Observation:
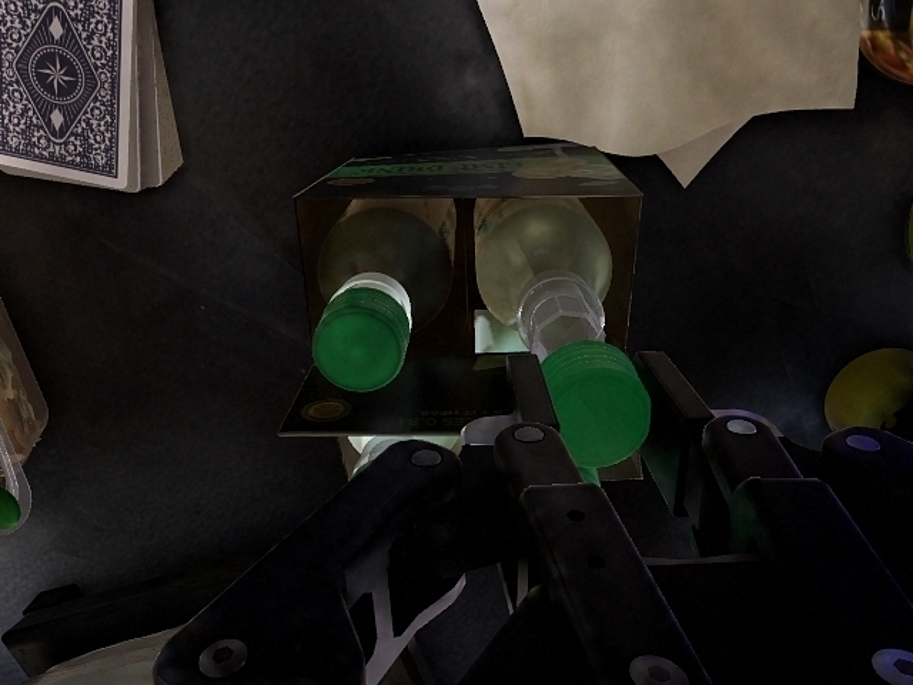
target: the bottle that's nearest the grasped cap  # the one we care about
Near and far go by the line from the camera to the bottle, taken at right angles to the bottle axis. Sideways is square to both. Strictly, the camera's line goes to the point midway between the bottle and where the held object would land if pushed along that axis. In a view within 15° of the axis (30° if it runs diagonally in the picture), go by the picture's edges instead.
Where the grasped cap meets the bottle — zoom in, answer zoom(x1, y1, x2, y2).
zoom(500, 260, 710, 470)
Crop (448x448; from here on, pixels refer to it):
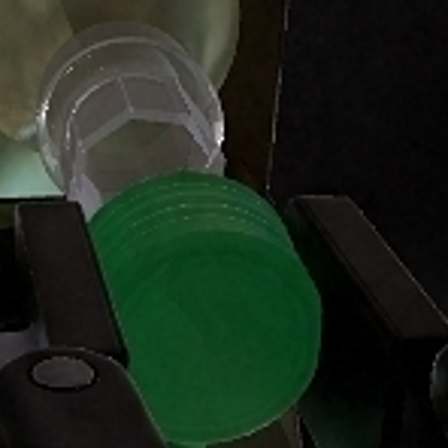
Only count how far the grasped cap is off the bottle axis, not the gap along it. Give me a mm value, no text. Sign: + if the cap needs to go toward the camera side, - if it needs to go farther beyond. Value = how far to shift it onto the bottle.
2
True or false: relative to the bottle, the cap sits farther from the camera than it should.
True
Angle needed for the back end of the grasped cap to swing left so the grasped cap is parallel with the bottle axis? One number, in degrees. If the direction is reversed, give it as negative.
1
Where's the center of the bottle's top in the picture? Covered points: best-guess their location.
(146, 181)
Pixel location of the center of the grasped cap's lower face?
(177, 269)
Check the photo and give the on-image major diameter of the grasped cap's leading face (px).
222
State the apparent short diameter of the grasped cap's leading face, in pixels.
196
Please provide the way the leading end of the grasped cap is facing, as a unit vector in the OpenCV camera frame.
[-0.01, -0.38, 0.92]
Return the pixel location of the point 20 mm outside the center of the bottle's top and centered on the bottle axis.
(169, 250)
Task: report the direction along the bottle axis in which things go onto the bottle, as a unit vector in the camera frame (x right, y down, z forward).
[0.01, -0.39, 0.92]
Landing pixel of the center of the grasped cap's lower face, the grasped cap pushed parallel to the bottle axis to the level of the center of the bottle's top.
(152, 195)
